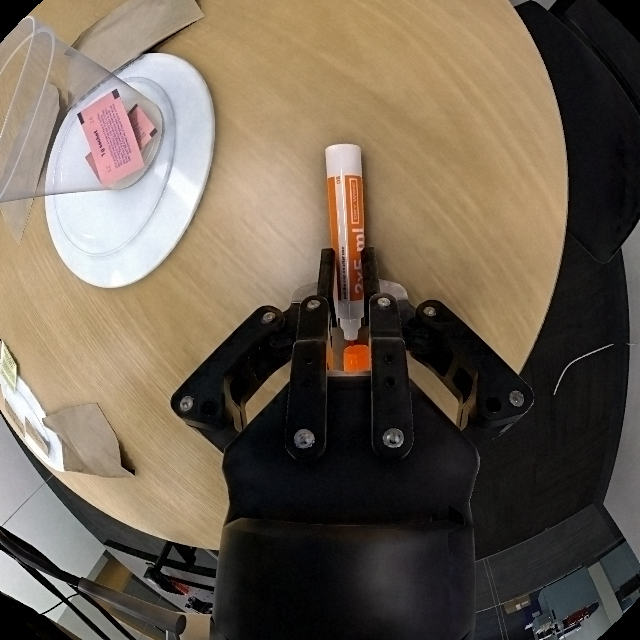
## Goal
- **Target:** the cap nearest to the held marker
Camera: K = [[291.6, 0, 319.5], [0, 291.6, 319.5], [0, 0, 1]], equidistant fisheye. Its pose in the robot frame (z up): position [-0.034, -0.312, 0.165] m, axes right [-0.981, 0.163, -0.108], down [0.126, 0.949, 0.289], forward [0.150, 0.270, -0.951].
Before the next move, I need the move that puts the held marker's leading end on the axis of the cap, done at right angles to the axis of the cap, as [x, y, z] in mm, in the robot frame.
[-2.8, 0.0, 0.2]
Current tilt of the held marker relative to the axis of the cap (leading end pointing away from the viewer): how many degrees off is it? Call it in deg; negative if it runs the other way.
0
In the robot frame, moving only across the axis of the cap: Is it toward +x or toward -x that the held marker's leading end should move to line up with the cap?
-x
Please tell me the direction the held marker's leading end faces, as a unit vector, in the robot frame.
[0.11, 0.99, 0.00]
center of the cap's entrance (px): (356, 349)
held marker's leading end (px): (351, 347)
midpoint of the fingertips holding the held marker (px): (348, 262)
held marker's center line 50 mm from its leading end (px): (348, 259)
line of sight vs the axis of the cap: 67 degrees
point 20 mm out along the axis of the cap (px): (351, 316)
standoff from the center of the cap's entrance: 1.7 mm
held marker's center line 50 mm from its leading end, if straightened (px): (338, 260)
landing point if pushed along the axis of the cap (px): (351, 349)
